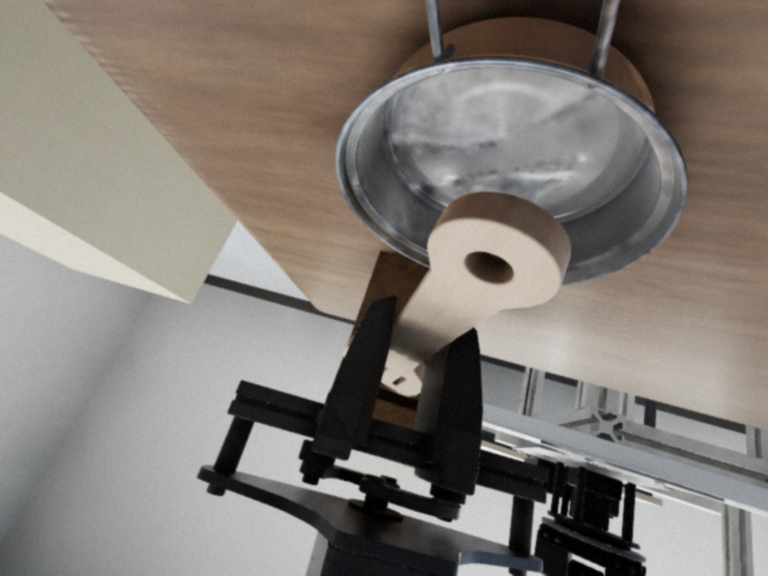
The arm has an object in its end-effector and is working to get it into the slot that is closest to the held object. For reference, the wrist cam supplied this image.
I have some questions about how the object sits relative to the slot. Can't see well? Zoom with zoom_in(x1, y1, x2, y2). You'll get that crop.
zoom_in(290, 250, 510, 470)
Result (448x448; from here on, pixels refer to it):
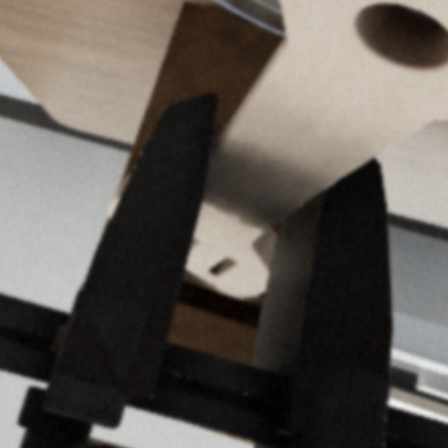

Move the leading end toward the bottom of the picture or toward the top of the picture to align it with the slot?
Down

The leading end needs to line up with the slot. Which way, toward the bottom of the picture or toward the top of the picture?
Down

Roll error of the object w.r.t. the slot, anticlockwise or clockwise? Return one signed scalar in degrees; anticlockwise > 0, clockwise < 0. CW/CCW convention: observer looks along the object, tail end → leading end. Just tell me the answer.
-11

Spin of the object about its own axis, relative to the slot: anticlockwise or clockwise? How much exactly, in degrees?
Clockwise, 11°

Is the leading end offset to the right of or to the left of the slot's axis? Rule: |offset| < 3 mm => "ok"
Left

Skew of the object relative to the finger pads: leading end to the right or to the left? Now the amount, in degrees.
0°

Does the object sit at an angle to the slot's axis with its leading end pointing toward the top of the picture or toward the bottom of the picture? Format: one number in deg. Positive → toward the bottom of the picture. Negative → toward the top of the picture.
+2

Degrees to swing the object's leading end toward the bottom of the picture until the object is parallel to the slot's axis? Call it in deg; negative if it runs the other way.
-2

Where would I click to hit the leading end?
(177,250)

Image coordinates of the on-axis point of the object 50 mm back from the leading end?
(215,212)

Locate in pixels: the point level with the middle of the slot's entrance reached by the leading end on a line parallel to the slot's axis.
(176,252)

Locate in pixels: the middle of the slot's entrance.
(201,293)

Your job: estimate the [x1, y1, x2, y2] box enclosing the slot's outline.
[120, 254, 281, 334]

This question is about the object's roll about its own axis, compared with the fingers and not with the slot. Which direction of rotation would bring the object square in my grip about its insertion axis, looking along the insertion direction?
Counterclockwise

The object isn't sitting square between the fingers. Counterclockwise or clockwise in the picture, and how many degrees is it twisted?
Clockwise, 13°
